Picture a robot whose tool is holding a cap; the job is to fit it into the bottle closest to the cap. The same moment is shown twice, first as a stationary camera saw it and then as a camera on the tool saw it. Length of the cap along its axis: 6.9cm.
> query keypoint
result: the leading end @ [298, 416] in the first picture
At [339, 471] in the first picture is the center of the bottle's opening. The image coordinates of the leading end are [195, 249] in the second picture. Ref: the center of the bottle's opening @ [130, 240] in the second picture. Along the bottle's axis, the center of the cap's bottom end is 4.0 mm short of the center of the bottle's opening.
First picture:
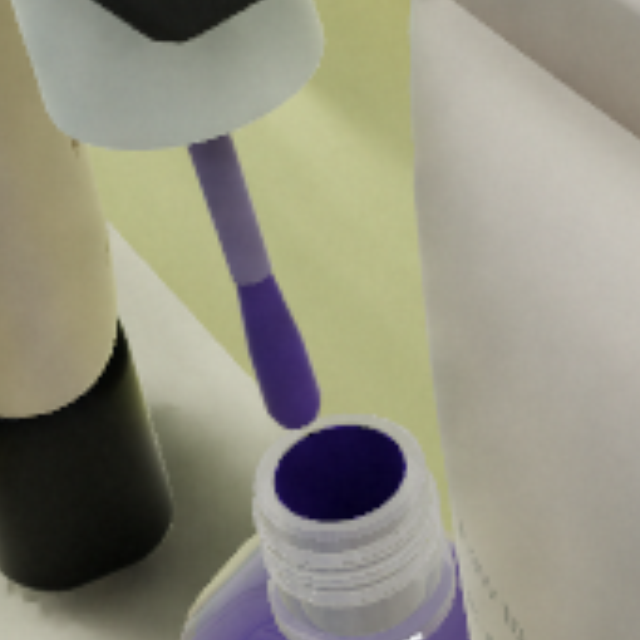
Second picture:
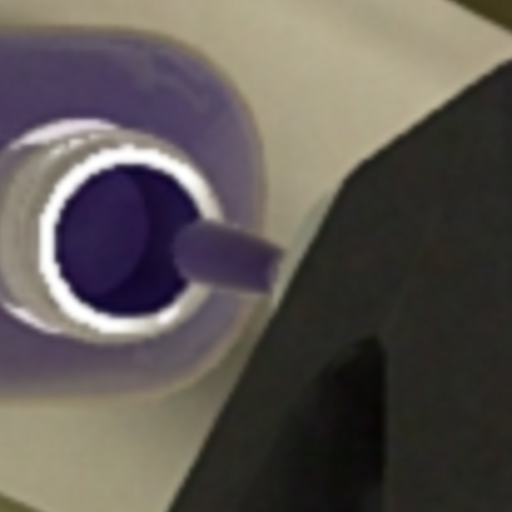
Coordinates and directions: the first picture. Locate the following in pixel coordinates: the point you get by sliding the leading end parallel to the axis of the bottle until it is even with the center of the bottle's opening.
[307, 456]
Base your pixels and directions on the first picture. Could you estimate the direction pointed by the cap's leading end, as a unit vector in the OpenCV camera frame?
[0.14, 0.78, 0.61]
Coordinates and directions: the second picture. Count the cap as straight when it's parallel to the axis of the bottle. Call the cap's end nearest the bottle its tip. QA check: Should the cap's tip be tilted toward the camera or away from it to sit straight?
The tip should be tilted 9° away from the camera.
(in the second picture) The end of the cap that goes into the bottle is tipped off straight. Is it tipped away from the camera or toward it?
toward
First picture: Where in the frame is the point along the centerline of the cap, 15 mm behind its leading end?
[241, 241]
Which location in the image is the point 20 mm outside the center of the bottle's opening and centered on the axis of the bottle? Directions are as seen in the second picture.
[227, 267]
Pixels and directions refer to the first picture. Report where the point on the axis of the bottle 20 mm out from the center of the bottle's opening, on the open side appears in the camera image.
[295, 259]
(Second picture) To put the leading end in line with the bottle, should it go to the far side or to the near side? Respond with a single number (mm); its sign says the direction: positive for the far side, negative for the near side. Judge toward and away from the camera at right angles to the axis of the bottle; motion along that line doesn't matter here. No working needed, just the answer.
-2.8
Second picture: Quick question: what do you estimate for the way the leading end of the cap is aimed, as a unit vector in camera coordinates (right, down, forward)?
[-0.50, -0.07, 0.87]
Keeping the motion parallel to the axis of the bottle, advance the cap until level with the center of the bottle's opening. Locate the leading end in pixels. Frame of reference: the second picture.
[176, 244]
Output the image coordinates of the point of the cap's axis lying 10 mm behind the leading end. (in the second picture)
[269, 270]
